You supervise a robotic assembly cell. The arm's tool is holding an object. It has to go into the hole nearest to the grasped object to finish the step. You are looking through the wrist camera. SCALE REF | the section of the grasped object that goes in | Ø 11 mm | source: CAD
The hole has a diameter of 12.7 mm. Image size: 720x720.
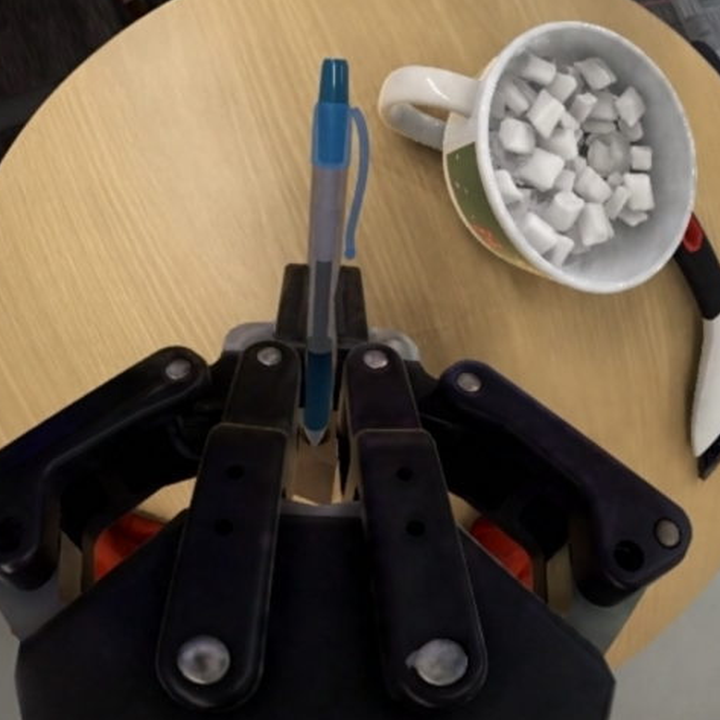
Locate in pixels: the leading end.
[314, 444]
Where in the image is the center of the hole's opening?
[315, 433]
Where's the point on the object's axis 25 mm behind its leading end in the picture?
[316, 403]
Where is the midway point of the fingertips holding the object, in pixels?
[321, 293]
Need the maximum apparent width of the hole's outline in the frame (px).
31
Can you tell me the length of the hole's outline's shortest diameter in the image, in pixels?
23
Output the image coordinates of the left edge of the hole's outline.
[300, 432]
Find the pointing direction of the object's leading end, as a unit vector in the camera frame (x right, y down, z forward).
[-0.08, 0.83, 0.55]
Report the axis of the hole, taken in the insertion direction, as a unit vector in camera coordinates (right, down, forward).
[-0.08, 0.83, 0.55]
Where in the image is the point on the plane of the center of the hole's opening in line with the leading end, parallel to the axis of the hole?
[314, 446]
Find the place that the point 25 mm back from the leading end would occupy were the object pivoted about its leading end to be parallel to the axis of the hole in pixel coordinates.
[316, 403]
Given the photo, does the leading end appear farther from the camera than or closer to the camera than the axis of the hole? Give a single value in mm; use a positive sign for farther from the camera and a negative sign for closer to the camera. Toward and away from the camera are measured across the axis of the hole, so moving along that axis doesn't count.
-6.8
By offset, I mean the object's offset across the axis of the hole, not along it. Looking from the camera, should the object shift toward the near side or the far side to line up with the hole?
Far side
